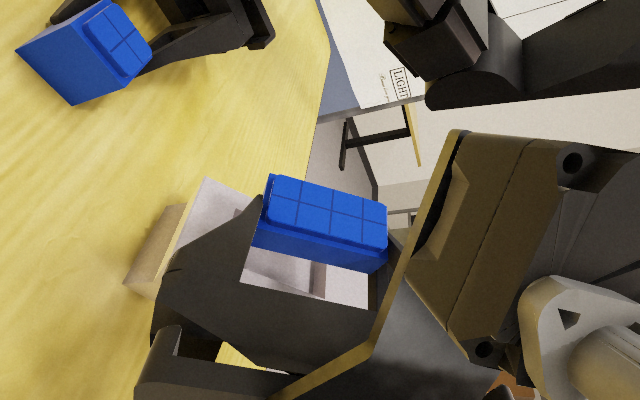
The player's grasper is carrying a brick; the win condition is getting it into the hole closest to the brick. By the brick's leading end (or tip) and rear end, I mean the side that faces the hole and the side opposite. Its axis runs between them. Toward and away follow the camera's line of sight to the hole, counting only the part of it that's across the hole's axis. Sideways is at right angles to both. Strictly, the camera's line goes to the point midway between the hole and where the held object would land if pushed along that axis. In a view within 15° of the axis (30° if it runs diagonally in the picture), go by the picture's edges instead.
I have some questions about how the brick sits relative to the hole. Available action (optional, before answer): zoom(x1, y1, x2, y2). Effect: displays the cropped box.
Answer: zoom(130, 110, 410, 390)
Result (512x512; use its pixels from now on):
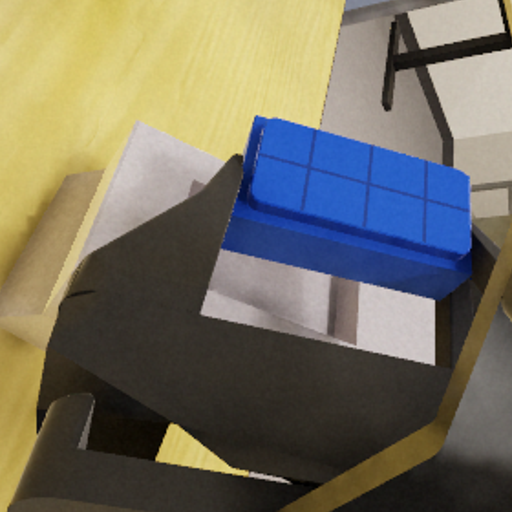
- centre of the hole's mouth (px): [275, 263]
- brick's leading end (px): [339, 226]
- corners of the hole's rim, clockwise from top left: [193, 178], [361, 255], [356, 346], [164, 272]
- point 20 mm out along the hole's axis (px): [307, 235]
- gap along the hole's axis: 38 mm
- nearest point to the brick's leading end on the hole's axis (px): [339, 207]
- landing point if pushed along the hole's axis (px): [274, 280]
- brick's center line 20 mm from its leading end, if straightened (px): [382, 191]
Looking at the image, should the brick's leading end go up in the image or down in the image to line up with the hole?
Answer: up
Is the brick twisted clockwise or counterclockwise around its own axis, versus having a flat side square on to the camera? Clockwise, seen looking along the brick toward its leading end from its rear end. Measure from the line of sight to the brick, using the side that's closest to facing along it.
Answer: counterclockwise
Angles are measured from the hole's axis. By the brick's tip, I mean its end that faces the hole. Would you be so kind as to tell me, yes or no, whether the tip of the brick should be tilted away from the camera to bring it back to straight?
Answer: No
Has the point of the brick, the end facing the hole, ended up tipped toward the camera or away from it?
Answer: Away from it
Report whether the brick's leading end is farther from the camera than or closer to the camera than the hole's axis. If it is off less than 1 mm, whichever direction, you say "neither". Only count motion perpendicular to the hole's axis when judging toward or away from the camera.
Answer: closer
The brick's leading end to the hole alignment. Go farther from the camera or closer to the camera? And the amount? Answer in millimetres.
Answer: farther, 5 mm
